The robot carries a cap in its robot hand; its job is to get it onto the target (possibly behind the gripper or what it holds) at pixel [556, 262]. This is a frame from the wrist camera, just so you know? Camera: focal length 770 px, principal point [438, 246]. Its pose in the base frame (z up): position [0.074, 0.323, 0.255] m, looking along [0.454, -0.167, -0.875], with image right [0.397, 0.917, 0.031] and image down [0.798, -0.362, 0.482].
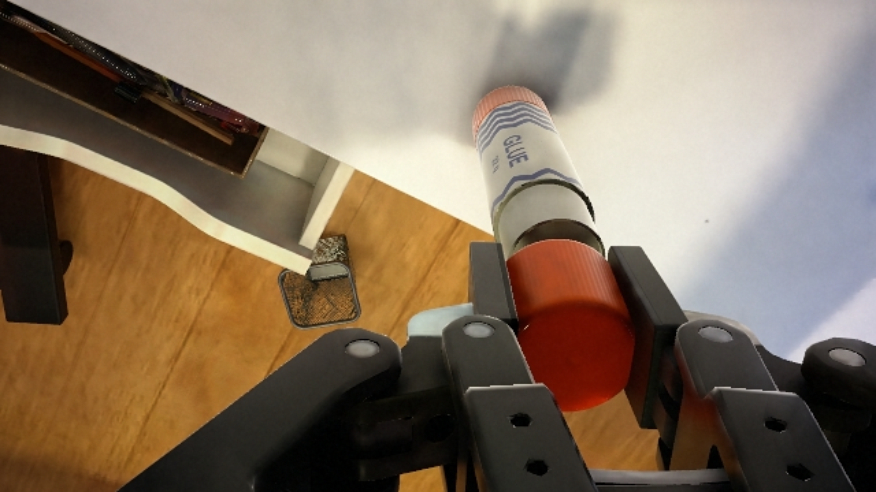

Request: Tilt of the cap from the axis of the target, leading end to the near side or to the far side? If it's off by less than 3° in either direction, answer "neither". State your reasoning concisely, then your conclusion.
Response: Leading end at [553, 293]
20 mm back along its center line: [568, 347]
If it were straight, that would be at [569, 348]
The difference has a component of 1.3 px to the near side
At about 4.1 px/mm, that's 1.3 / 4.1 = 0.3 mm
Its rear end leans asin(0.3 / 20) = 1° that way, so its leading end points to the far side
=> neither
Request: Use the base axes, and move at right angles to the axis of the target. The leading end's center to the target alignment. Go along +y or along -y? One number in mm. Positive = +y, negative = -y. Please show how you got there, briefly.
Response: Move right ≈ 2.7 mm, along [0.08, 1.00, 0.00]
Move to the far side ≈ 2.8 mm, along [1.00, -0.08, 0.00]
y: 2.7 × 1.0 + 2.8 × -0.08 = 2.5 mm
=> 2.5
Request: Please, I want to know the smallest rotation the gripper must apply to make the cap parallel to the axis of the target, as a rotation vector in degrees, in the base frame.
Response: [-1, 1, 0]
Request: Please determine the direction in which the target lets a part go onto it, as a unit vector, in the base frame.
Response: [0.00, 0.00, -1.00]
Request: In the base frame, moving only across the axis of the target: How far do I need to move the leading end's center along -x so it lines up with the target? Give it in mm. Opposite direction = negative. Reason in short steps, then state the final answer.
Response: Move right ≈ 2.7 mm, along [0.08, 1.00, 0.00]
Move to the far side ≈ 2.8 mm, along [1.00, -0.08, 0.00]
x: 2.7 × 0.08 + 2.8 × 1.0 = 3.0 mm
=> -3.0
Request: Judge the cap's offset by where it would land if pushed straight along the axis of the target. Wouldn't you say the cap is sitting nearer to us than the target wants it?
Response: Yes
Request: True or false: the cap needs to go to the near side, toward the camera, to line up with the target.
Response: False
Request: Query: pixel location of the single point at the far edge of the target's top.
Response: [568, 301]
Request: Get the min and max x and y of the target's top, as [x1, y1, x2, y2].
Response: [506, 218, 605, 304]
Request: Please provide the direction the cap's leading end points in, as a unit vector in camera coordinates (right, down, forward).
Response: [-0.01, -0.47, 0.88]
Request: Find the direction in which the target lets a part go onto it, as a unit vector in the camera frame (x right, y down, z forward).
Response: [-0.03, -0.48, 0.88]
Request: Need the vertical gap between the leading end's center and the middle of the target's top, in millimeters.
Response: 16.2 mm
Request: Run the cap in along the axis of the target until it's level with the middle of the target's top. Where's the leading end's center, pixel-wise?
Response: [542, 256]
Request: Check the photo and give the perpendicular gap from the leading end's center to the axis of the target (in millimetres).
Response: 3.9 mm
